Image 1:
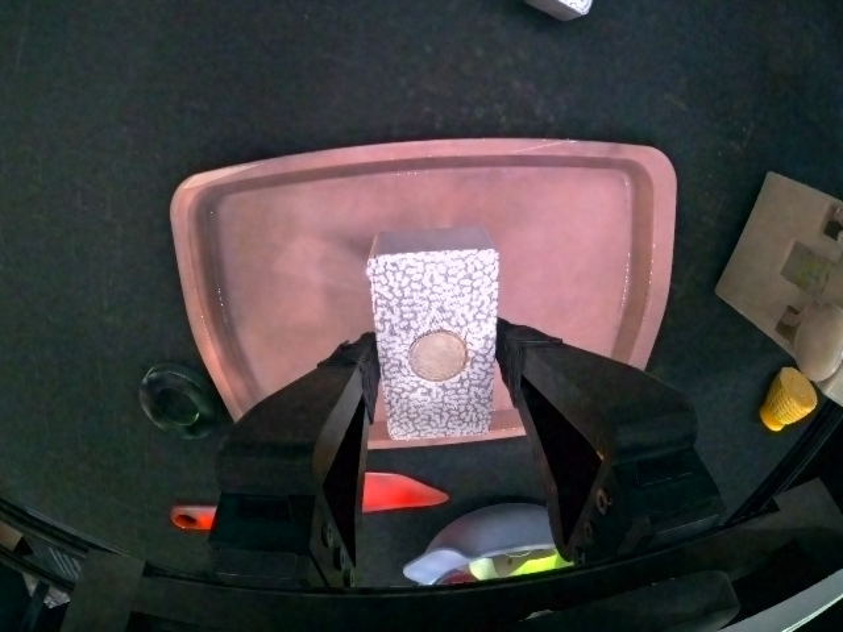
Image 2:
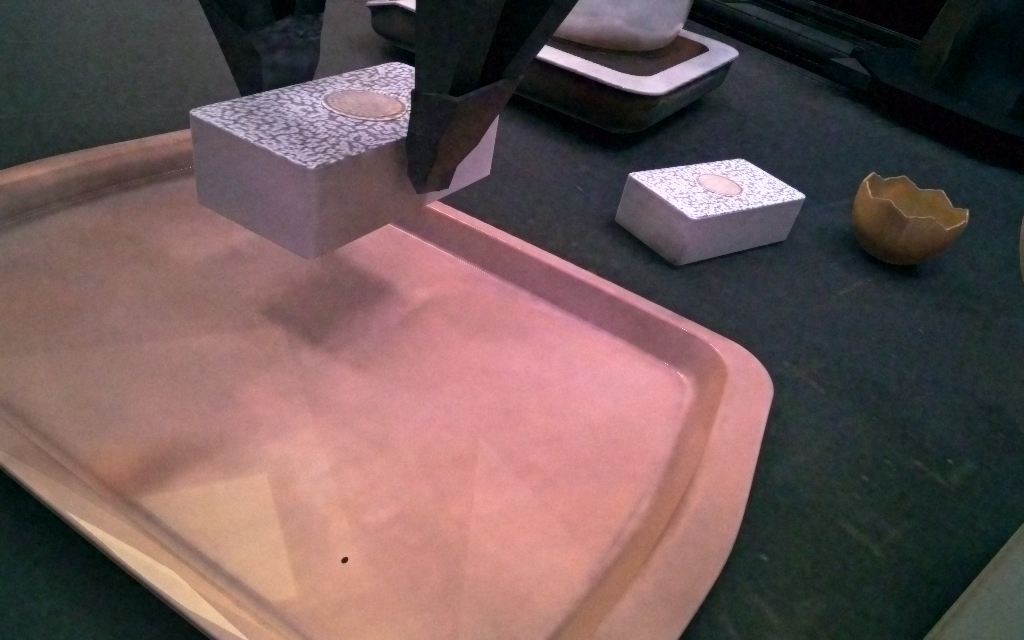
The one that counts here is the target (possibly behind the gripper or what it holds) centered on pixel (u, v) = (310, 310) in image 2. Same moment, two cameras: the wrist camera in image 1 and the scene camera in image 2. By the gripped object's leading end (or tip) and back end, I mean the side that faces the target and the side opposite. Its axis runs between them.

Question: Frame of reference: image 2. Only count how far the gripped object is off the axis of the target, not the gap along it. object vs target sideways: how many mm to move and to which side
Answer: 10 mm, left

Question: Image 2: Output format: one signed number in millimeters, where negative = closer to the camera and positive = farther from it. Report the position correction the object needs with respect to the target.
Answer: -12

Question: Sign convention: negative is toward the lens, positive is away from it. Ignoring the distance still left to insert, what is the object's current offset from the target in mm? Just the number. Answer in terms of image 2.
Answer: 12

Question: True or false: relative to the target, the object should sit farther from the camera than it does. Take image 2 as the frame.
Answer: False
